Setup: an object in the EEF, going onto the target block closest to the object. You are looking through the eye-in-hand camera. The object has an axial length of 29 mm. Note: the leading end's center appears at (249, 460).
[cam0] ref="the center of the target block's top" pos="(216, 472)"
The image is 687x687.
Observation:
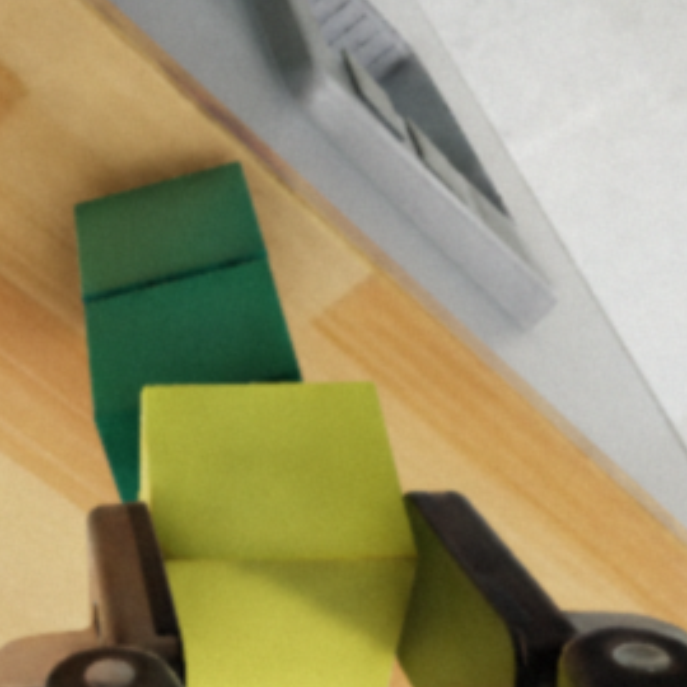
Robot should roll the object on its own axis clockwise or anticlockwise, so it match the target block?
anticlockwise
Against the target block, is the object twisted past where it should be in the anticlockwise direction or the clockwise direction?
clockwise
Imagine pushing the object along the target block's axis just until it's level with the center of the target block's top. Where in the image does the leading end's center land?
(240, 416)
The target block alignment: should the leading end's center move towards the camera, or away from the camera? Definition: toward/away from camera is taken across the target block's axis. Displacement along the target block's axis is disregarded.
Away
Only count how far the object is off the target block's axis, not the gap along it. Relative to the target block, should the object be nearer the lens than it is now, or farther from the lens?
Farther
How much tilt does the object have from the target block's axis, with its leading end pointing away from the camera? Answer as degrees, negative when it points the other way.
-4
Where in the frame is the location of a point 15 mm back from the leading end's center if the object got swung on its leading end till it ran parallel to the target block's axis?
(267, 539)
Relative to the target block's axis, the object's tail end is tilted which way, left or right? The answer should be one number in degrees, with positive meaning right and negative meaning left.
-3
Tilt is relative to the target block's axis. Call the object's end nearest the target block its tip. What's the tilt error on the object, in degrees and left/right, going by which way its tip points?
3° right
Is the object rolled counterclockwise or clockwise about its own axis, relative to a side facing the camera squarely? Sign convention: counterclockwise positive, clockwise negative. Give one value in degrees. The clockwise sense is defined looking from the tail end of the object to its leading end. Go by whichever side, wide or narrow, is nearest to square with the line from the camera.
-10
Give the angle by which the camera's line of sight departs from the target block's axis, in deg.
42
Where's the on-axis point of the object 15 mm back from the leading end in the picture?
(262, 546)
